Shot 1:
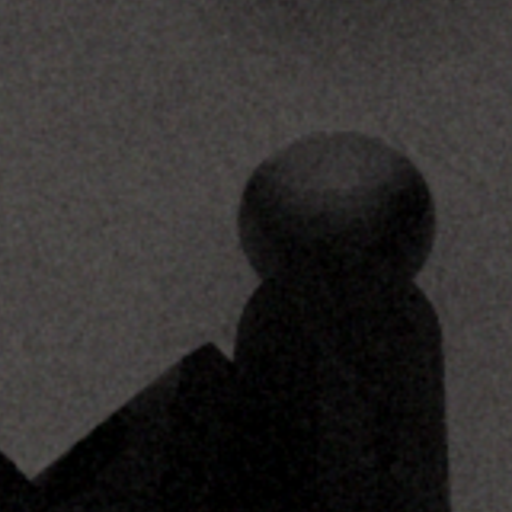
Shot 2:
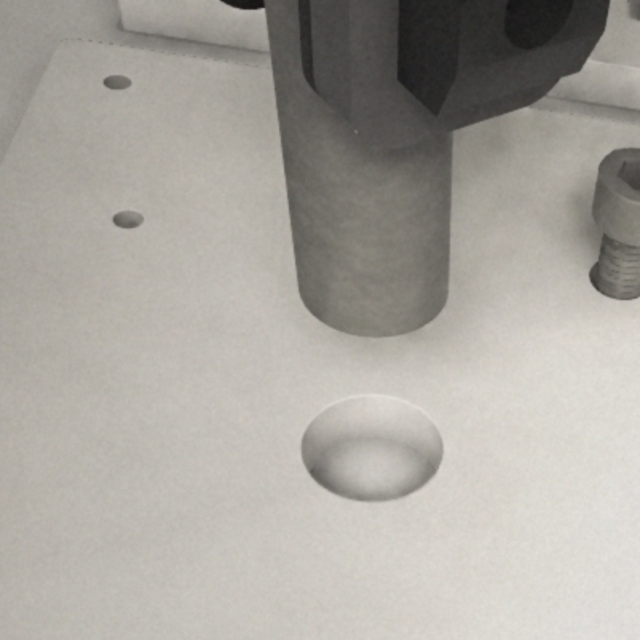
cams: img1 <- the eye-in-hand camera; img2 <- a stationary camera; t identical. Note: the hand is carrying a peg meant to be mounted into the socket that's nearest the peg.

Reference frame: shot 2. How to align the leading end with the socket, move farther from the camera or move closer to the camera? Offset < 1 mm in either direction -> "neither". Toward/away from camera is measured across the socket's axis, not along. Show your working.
Shot 2: leading end at (375, 288), socket at (373, 446)
Shot 1: leading end at (339, 343), socket at (336, 222)
Let g be the gap along the axis, d the offset away from shot 2's camera, and s the offset to the right in shot 2
s ≈ 0.6 mm
In shot 2 it looks 17.2 mm out along the axis: 0.62 g + 0.78 d = 17.2
In shot 1 it looks 9.1 mm out along the axis: 0.41 g - 0.9 d - 0.14 s = 9.1
Solving: g = 25.8 mm, d = 1.5 mm
So: closer
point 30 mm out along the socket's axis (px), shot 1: (334, 390)
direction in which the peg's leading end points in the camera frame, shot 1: [0.05, -0.35, 0.93]
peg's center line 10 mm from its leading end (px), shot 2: (371, 217)
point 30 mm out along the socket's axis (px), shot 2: (369, 267)
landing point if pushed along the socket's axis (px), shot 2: (377, 436)
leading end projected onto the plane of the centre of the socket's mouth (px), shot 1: (340, 205)
